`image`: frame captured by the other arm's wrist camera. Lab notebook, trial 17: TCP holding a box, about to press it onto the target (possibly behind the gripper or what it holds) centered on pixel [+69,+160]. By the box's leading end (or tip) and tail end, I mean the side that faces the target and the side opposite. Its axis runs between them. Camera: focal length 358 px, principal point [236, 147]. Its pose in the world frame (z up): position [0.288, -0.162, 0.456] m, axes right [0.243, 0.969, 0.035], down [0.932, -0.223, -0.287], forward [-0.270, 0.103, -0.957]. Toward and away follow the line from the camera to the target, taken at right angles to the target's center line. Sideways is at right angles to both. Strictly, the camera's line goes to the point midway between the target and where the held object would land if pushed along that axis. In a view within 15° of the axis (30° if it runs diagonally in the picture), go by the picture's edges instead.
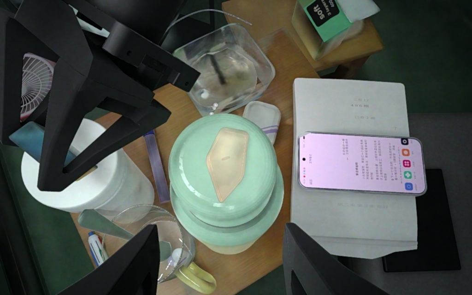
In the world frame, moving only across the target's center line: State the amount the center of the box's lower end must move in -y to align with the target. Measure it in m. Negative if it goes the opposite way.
0.011

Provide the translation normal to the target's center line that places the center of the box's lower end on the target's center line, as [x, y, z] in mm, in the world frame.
[-9.4, -10.8, 0.0]

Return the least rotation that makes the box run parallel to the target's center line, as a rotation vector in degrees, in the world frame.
[-9, 2, 0]

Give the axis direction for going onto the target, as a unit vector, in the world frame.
[0.00, 0.00, -1.00]

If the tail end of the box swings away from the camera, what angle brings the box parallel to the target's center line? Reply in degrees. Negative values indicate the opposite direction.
-8

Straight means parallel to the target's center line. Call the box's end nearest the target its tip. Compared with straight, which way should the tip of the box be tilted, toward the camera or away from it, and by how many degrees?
Away from the camera, 8°

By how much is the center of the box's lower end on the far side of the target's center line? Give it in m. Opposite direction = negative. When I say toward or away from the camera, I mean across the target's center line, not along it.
-0.014

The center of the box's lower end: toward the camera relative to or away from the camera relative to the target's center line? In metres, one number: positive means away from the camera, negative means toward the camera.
-0.014
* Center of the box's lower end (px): [66, 157]
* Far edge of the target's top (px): [31, 137]
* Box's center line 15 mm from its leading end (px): [52, 151]
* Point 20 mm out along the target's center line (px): [57, 153]
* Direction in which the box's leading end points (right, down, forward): [0.13, 0.27, 0.95]
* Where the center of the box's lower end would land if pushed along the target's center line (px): [85, 169]
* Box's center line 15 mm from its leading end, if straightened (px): [56, 151]
